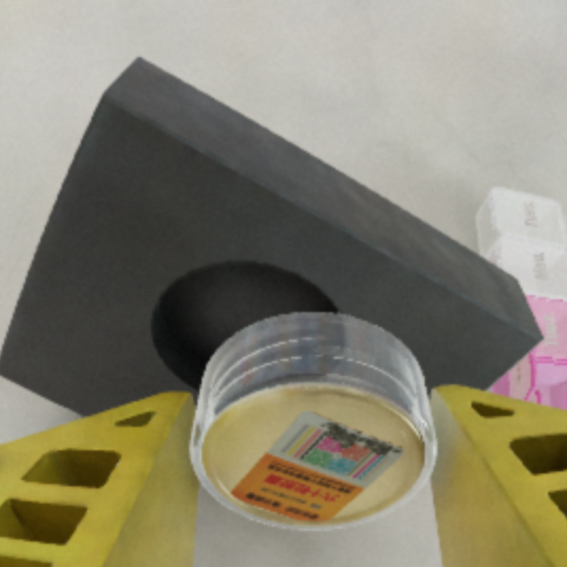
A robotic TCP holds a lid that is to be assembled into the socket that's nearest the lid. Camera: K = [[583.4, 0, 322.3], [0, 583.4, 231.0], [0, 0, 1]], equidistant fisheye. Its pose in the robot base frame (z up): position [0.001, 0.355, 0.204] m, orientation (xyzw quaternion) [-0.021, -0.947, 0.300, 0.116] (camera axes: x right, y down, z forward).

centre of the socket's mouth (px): [247, 340]
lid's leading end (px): [313, 400]
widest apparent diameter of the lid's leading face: 223 px
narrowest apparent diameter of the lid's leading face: 158 px
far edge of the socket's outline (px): [246, 404]
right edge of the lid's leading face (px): [422, 404]
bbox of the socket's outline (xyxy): [151, 261, 345, 404]
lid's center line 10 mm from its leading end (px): [313, 443]
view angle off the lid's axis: 45°
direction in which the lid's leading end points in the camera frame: [-0.02, -0.47, 0.88]
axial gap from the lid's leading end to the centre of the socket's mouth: 18.7 mm
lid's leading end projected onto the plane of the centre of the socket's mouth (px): [312, 329]
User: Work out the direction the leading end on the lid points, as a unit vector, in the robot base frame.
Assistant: [-0.17, -0.88, -0.43]
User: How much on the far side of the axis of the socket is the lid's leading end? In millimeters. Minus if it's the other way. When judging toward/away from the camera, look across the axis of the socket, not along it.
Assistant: -4.4
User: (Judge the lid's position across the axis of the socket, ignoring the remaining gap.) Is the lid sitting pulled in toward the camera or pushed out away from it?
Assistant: Pulled in toward the camera, 4.4 mm.
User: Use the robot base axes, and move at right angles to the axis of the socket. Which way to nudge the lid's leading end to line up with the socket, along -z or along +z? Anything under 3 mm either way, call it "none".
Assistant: -z
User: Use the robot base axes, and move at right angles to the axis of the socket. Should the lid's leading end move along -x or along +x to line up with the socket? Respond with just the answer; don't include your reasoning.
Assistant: +x
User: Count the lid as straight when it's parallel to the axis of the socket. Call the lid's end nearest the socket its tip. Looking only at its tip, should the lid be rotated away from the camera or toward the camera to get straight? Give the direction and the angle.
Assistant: Toward the camera, 4°
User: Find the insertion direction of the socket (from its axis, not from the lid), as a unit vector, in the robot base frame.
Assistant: [-0.16, -0.92, -0.36]
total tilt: 4°
